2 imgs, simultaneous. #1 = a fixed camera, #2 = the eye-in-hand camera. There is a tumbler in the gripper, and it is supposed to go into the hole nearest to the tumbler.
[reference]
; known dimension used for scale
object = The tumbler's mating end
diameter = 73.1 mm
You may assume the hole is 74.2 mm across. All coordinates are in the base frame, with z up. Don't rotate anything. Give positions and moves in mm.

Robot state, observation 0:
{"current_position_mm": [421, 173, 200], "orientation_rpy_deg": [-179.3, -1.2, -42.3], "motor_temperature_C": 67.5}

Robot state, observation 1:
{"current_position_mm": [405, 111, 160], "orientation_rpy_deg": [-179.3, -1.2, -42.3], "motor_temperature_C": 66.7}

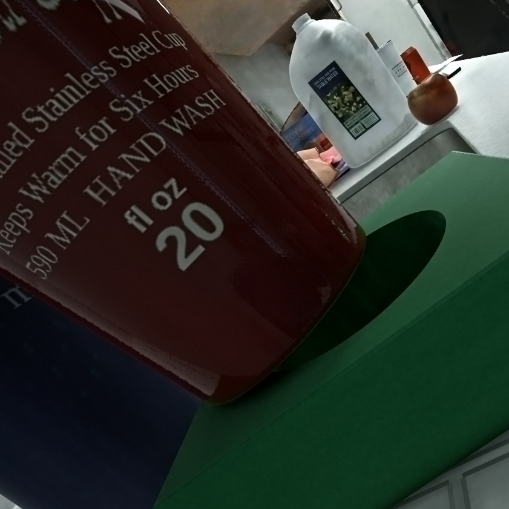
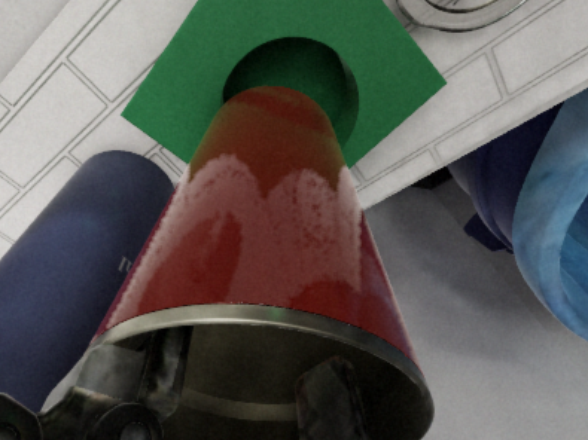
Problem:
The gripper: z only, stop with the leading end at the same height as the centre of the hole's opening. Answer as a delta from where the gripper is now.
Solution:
[0, 0, -5]
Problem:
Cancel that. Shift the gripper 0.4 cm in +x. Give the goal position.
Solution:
[409, 111, 160]
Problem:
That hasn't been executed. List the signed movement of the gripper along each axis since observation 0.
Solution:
[-16, -62, -40]
